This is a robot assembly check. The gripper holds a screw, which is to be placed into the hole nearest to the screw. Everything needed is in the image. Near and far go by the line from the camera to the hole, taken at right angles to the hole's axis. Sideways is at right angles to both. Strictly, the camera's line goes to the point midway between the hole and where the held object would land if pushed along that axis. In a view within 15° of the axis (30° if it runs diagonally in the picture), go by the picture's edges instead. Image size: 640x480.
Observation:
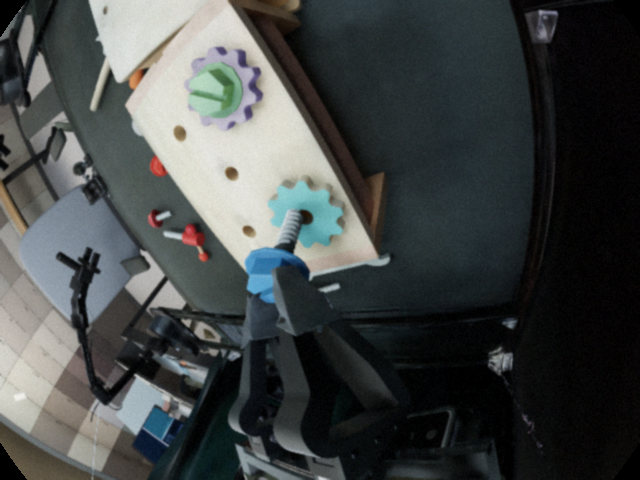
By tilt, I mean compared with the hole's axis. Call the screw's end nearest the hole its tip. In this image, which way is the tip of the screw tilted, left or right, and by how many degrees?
Left, 8 degrees
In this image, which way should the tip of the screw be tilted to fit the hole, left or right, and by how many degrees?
Right, 8 degrees
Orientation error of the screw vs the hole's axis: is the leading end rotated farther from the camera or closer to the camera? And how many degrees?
Closer, 1 degree
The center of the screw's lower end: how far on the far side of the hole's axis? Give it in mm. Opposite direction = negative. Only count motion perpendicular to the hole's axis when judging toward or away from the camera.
-1.4
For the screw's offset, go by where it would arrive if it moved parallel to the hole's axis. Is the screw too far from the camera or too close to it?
Too close to the camera, by 1.4 mm.
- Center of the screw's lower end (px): (294, 214)
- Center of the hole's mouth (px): (304, 217)
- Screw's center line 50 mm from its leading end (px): (274, 276)
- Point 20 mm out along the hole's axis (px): (294, 236)
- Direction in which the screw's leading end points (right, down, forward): [0.14, -0.70, 0.70]
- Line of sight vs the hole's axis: 39 degrees
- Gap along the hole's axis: 4.3 mm
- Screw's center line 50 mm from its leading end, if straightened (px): (262, 270)
